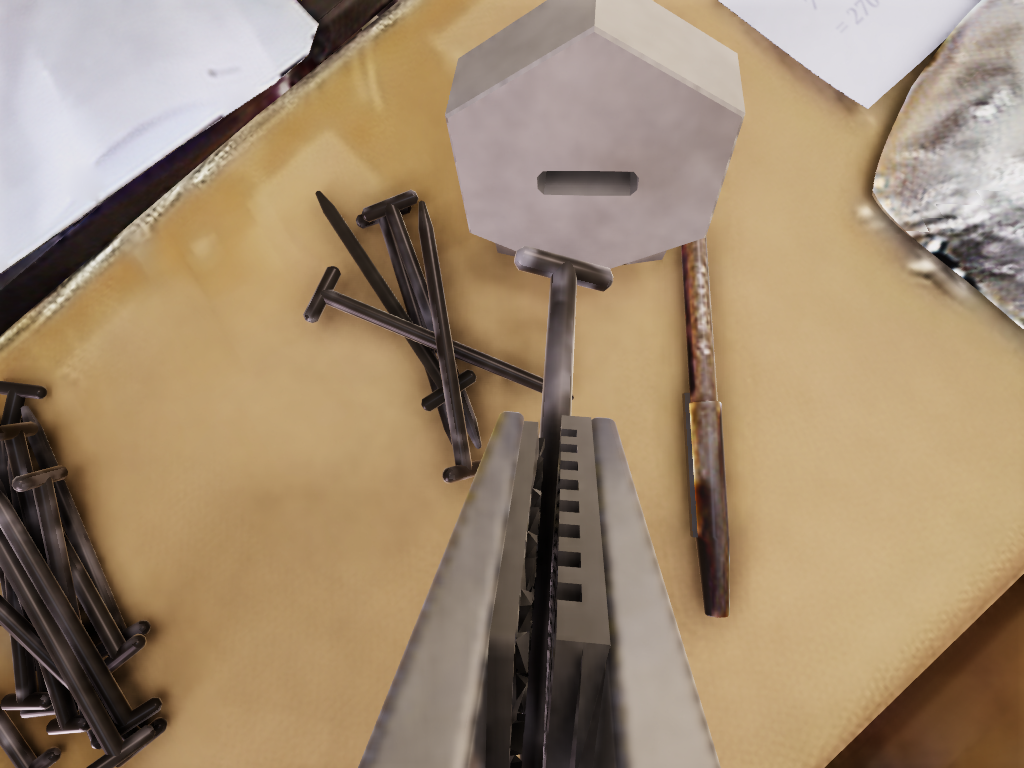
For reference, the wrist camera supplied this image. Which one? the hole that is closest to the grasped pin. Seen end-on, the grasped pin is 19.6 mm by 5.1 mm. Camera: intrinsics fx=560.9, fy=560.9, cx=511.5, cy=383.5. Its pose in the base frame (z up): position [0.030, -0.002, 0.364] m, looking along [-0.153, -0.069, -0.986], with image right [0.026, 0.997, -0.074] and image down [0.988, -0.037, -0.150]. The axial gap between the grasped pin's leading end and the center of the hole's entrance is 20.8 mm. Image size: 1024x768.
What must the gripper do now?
Roll the grasped pin 21 deg counterclockwise, as seen from its tail end. Move the grasped pin 3.5 mm right. Then guide it straight in.
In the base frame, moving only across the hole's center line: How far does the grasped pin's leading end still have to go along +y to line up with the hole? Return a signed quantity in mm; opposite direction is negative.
3.5
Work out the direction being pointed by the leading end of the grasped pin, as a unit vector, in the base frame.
[-0.94, 0.09, -0.33]
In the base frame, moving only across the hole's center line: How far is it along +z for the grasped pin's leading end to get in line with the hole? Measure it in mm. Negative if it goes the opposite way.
0.0
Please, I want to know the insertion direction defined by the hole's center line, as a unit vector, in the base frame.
[-0.94, 0.10, -0.33]
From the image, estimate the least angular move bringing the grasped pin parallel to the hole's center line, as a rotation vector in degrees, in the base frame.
[0, 0, -1]
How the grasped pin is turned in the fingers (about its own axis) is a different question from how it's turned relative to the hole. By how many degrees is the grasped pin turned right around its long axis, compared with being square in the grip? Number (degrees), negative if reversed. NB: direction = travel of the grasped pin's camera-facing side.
18
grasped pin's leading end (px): [564, 259]
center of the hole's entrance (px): [587, 183]
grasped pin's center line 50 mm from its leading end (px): [550, 513]
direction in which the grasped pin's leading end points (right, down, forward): [0.09, -0.88, 0.46]
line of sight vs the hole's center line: 43 deg
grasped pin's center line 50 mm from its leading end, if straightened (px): [545, 512]
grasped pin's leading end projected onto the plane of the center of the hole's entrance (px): [570, 183]
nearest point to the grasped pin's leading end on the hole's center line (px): [582, 260]
